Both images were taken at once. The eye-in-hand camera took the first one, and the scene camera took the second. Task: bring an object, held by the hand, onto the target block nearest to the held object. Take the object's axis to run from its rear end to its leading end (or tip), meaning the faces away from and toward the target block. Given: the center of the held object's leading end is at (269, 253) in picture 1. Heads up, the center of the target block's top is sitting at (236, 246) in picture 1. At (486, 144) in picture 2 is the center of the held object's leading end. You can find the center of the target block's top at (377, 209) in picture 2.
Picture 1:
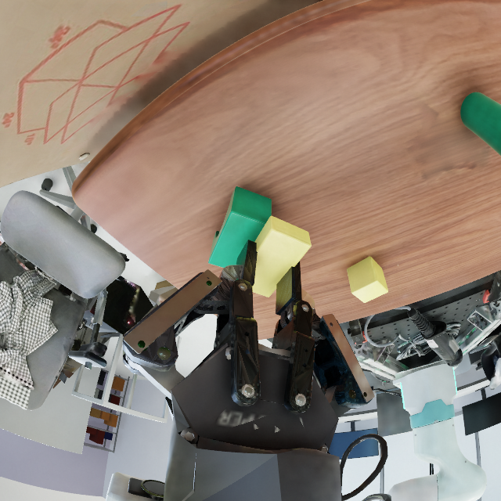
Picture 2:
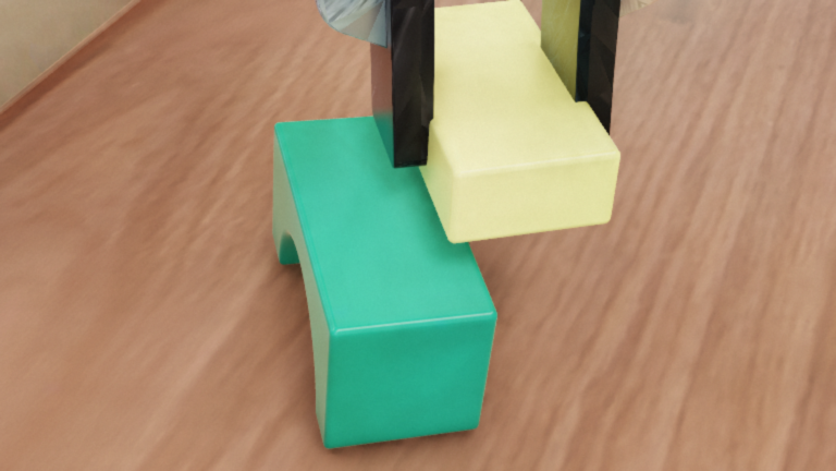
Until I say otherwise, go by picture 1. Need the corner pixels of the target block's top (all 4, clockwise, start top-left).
(231, 211), (272, 225), (240, 273), (206, 263)
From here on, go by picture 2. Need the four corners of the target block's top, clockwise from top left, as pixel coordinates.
(273, 119), (418, 109), (499, 315), (326, 333)
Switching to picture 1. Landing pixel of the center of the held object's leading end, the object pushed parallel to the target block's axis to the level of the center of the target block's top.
(269, 247)
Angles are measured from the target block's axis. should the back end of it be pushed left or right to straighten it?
right
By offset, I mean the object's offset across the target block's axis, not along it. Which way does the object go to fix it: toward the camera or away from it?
Away from the camera, 1 mm.
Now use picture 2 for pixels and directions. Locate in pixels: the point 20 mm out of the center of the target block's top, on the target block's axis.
(384, 119)
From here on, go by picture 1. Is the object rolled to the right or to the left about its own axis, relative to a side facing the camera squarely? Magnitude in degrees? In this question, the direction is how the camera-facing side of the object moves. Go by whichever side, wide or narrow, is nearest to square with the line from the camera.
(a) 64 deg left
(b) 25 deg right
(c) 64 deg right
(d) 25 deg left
b
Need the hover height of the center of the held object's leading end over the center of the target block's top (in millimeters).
5 mm
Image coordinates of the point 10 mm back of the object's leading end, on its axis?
(269, 263)
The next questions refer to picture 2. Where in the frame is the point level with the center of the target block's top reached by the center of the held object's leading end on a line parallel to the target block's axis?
(482, 167)
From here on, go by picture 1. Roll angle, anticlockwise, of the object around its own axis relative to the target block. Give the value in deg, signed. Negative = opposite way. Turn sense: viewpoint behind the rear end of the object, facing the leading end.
-1
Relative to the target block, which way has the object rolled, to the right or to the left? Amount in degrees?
right, 1 deg
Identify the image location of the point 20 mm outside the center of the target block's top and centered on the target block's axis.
(233, 267)
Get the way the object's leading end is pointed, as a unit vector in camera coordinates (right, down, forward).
[0.09, -0.67, 0.74]
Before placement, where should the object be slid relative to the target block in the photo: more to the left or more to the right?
It should be slid more to the left.
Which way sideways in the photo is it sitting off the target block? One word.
right
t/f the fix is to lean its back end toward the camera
false
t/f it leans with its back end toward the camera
true
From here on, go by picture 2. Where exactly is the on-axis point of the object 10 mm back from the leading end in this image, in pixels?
(487, 98)
